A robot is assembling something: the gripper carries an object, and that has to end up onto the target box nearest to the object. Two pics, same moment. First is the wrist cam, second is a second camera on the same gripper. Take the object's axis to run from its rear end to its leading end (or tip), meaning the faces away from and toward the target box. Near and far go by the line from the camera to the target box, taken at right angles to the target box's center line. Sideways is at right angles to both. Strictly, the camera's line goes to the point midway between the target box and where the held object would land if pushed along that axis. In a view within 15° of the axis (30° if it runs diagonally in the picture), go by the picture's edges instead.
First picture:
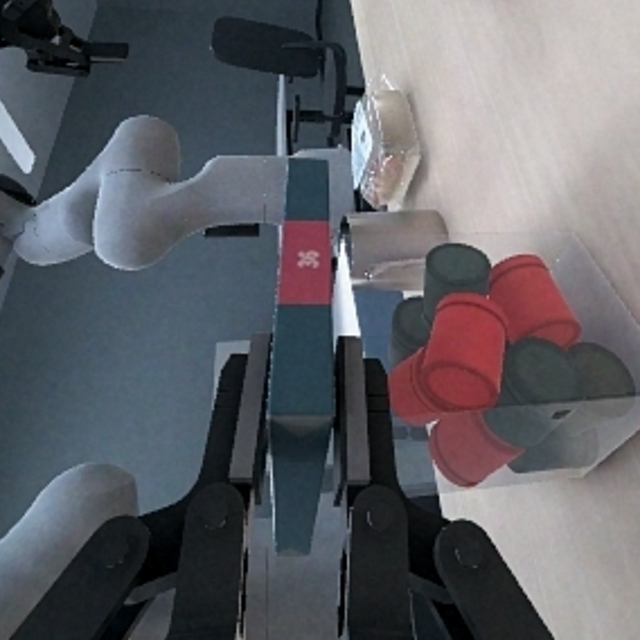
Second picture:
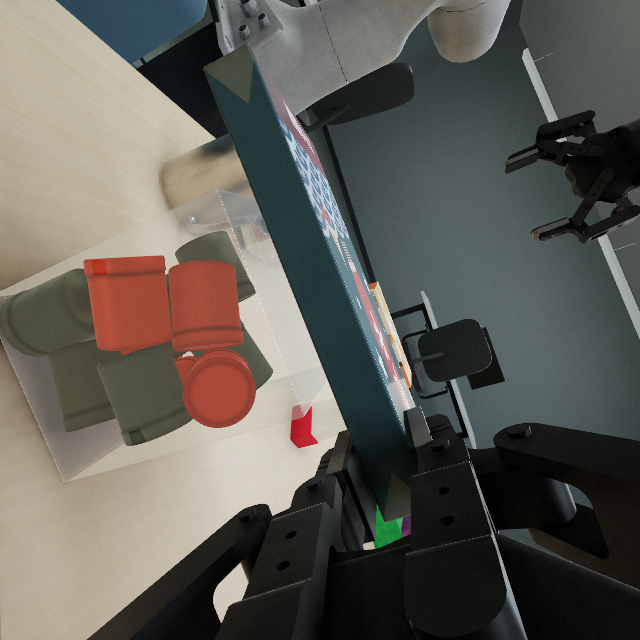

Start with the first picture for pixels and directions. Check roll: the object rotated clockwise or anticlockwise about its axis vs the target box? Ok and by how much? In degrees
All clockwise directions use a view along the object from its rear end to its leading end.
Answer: 2° clockwise
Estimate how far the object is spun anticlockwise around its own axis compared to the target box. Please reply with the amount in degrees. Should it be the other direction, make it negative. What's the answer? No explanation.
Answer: -2
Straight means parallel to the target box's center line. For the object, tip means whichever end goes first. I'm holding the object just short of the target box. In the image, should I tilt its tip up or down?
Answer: Up
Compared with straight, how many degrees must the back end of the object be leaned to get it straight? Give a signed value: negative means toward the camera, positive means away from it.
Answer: -4°
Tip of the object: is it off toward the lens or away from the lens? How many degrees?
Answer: Toward the lens, 4°
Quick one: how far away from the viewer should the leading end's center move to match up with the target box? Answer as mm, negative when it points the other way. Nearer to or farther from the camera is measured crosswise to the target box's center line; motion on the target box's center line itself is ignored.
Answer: 5
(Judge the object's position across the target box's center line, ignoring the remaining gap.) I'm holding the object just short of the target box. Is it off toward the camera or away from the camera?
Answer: It's off toward the camera.
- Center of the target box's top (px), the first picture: [343, 367]
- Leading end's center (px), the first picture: [318, 370]
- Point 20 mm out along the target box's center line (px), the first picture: [297, 370]
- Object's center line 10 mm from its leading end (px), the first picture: [294, 370]
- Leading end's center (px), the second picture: [322, 294]
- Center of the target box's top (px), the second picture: [296, 292]
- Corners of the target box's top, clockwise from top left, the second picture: [215, 185], [290, 206], [346, 357], [304, 419]
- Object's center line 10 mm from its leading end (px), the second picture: [344, 285]
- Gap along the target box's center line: 11 mm
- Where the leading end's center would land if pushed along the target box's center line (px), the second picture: [297, 303]
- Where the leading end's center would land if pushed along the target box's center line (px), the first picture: [345, 368]
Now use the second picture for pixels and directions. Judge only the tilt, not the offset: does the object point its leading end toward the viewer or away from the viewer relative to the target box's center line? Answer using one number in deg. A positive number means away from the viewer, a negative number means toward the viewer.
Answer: -5
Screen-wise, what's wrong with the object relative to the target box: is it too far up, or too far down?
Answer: It's too far down on the screen.
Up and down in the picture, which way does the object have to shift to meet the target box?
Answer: Up
